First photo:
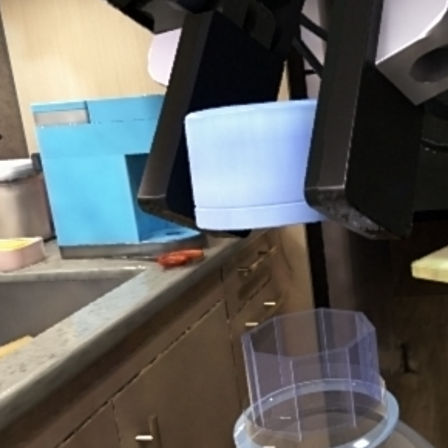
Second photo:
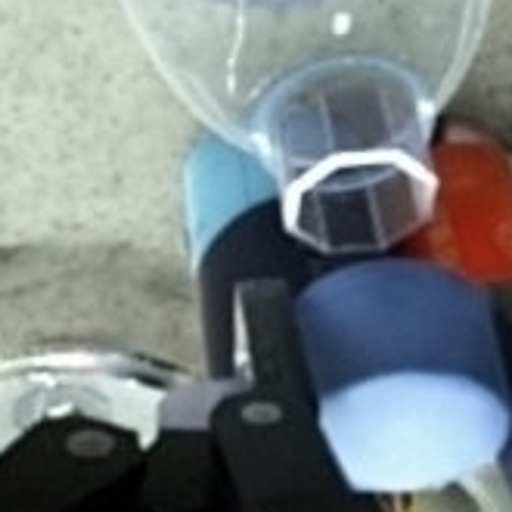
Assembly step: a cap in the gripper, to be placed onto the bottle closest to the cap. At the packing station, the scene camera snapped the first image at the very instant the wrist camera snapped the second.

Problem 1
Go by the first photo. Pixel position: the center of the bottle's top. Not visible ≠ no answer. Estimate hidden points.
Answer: (307, 331)
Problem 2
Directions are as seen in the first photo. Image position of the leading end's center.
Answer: (288, 215)
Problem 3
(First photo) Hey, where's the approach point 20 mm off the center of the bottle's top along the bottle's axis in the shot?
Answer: (295, 225)
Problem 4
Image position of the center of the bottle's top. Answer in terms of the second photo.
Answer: (360, 205)
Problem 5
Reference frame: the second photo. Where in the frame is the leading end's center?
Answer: (384, 327)
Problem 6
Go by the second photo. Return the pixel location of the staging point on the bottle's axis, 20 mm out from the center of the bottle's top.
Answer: (383, 308)
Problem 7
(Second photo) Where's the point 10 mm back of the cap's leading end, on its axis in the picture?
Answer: (394, 384)
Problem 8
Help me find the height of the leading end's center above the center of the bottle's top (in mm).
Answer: 22.3
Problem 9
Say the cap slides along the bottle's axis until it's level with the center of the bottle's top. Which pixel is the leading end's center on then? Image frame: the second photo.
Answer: (359, 212)
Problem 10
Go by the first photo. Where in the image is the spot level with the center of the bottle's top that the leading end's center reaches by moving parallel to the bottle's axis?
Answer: (302, 335)
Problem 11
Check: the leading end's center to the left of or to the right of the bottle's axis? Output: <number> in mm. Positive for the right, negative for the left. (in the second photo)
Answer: -0.4
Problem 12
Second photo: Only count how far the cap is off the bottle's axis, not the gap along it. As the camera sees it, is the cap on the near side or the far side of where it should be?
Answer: the far side
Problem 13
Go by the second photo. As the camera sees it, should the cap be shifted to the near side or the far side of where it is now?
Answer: the near side
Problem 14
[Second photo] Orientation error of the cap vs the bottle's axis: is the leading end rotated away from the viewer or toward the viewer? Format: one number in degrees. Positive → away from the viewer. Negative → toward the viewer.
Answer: 4.4
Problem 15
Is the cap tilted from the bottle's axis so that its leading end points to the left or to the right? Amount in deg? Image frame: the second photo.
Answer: 2.3° right
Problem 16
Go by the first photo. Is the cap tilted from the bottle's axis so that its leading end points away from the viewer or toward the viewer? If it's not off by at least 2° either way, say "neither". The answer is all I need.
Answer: Toward
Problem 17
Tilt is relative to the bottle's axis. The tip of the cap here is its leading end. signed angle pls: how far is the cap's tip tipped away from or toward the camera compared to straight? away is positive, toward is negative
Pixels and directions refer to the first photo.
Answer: -4.9°
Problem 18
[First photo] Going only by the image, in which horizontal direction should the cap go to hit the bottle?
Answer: Rightward
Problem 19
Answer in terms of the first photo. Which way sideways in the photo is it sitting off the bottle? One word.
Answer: left
